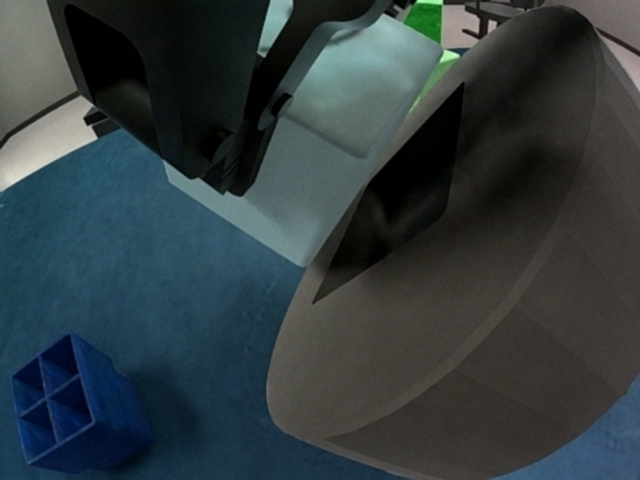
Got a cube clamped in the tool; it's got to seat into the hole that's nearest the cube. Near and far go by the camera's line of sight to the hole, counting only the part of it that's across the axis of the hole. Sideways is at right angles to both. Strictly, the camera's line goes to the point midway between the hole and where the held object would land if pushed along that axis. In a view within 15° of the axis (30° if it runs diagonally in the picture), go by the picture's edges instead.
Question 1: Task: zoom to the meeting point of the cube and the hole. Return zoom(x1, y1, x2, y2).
zoom(200, 0, 590, 390)
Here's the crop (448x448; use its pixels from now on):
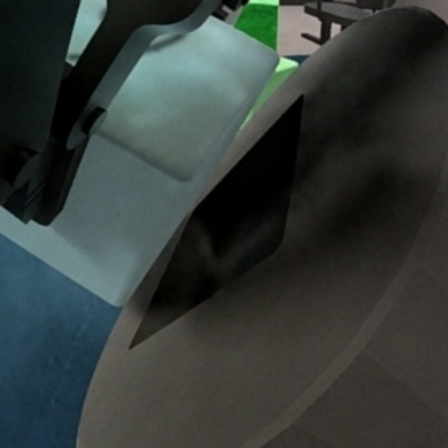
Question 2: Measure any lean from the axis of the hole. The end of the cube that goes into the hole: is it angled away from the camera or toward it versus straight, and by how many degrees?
Toward the camera, 10°
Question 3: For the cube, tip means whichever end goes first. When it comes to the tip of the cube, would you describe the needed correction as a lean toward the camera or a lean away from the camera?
Away
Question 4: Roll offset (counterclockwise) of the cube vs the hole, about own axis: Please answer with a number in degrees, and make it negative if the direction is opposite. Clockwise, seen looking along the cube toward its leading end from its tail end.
-7
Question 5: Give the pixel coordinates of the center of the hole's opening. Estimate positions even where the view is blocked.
(218, 220)
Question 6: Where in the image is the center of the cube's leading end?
(202, 185)
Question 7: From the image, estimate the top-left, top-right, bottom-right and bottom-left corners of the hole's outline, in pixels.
(304, 91), (281, 247), (126, 351), (192, 210)
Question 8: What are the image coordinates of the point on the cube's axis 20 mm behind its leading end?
(146, 151)
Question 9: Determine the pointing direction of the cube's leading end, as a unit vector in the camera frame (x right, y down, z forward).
[0.84, 0.55, -0.04]
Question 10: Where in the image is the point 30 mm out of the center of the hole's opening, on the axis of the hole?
(136, 165)
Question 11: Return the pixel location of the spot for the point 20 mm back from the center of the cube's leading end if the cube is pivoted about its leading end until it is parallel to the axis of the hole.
(147, 148)
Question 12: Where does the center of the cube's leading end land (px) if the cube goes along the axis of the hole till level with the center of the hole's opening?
(229, 204)
